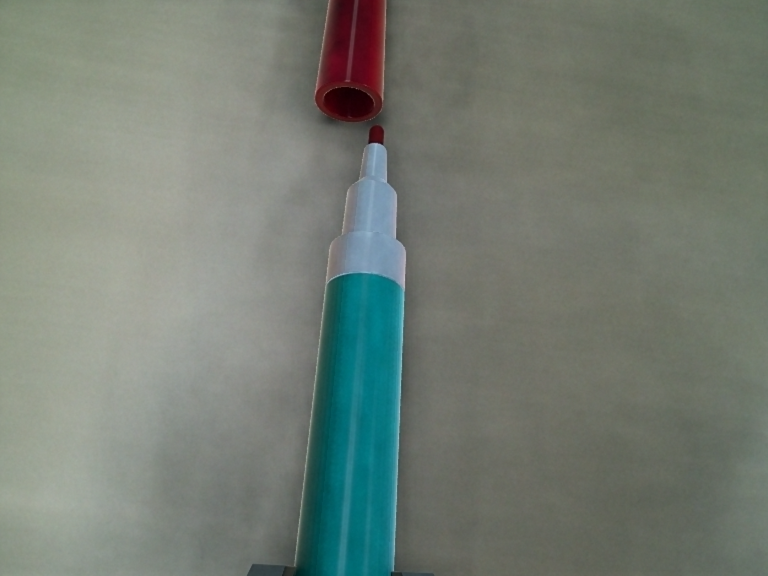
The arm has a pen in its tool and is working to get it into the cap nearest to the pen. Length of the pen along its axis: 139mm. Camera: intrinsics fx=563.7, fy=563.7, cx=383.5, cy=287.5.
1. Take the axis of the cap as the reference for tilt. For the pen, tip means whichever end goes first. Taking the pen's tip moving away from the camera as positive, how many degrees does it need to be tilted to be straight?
-11°

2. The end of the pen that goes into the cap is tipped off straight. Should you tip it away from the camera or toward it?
toward

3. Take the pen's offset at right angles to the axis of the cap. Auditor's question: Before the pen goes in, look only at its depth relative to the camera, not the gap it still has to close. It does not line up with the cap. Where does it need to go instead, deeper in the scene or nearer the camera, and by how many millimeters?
Deeper in the scene, 3.1 mm

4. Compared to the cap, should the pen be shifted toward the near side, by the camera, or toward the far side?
Toward the far side, 3.1 mm.

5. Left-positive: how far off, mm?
-7.3 mm

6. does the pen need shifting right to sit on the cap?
no

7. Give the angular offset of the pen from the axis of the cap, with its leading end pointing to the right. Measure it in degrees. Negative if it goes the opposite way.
0

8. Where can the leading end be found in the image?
(377, 127)

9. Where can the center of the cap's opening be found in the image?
(348, 103)

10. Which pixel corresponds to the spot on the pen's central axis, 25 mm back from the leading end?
(370, 214)

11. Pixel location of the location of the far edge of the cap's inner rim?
(348, 118)

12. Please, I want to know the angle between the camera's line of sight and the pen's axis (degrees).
47

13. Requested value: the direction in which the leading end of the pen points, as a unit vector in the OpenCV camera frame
[0.05, -0.89, 0.46]

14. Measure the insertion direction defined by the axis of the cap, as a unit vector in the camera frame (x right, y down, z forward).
[0.06, -0.96, 0.28]

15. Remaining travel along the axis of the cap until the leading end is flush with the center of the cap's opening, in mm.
7.8 mm

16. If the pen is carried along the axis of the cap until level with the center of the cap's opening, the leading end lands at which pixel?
(379, 99)

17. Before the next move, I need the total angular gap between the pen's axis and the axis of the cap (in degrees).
11
